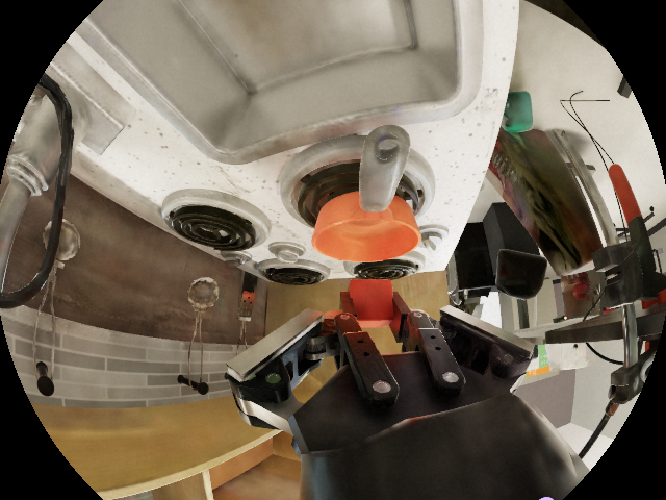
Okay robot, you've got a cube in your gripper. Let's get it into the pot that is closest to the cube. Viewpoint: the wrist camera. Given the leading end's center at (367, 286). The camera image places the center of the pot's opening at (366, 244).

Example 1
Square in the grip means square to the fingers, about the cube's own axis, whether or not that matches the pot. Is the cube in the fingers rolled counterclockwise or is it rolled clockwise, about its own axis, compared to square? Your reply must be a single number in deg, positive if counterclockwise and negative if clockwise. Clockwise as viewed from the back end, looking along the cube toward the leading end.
-1

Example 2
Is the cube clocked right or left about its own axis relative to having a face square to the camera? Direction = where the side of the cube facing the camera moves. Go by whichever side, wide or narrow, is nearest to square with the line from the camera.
right

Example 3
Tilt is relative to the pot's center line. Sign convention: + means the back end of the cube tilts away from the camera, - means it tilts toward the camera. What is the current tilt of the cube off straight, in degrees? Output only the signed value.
-8

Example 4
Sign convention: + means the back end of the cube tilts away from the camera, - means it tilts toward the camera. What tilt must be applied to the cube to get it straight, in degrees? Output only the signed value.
+8

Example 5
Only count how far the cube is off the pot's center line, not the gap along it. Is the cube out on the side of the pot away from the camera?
No

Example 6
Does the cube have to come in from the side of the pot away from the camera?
No
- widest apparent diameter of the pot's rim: 103 px
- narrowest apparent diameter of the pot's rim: 41 px
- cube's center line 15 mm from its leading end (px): (368, 305)
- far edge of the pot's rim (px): (367, 261)
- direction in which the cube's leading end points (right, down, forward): [0.01, -0.88, 0.48]

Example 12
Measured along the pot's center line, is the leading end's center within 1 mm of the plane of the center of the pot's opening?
no
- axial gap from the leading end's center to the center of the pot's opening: 34.7 mm
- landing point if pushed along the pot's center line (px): (366, 243)
